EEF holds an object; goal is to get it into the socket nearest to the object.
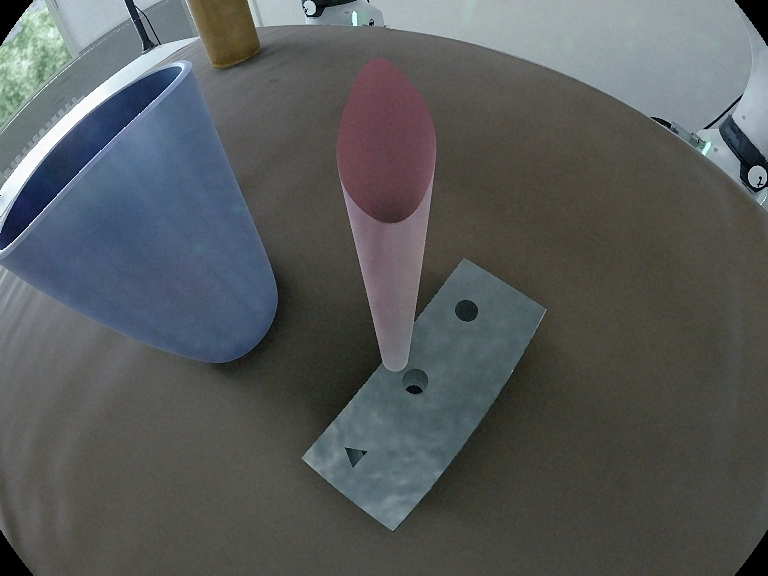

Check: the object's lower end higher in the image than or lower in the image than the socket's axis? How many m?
0.001 m lower
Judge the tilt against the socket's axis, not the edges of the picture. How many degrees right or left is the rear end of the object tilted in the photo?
2° right.
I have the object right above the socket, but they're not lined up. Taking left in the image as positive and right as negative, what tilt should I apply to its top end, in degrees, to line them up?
2°
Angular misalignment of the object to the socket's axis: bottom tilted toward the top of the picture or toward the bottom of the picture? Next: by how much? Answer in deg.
1 degree up
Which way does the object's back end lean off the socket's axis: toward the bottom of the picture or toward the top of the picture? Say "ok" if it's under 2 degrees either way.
ok
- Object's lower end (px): (395, 361)
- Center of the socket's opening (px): (415, 381)
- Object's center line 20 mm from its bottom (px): (393, 327)
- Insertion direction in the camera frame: [0.07, 0.47, 0.88]
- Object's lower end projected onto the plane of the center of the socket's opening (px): (398, 383)
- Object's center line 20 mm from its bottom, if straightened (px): (389, 324)
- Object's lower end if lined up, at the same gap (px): (418, 357)
